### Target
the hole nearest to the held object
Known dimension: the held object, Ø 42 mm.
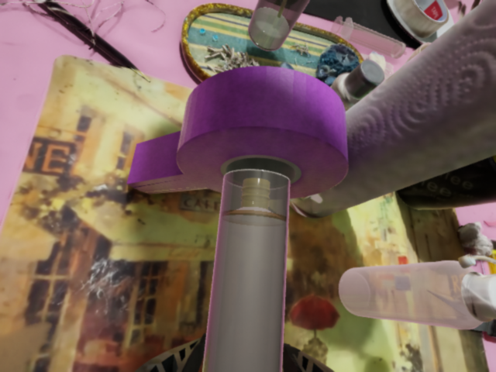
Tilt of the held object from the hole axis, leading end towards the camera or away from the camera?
towards

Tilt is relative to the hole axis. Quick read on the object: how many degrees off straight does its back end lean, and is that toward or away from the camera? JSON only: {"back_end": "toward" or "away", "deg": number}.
{"back_end": "away", "deg": 5}

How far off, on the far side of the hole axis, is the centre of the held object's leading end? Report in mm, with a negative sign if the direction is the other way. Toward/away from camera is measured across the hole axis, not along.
5.1

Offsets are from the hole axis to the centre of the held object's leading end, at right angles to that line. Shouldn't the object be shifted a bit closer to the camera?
Yes

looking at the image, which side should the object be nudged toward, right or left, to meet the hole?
right

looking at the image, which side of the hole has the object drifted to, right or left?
left

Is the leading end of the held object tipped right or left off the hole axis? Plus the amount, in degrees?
0°
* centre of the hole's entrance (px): x=260, y=173
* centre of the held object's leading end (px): x=256, y=180
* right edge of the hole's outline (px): x=295, y=175
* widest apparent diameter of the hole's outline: 70 px
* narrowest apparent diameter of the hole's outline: 28 px
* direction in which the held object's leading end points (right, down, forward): [0.08, -0.96, 0.27]
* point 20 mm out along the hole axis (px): x=258, y=204
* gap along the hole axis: 2.7 mm
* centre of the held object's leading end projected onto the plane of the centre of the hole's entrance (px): x=257, y=176
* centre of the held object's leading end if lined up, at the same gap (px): x=260, y=177
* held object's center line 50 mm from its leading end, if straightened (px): x=251, y=261
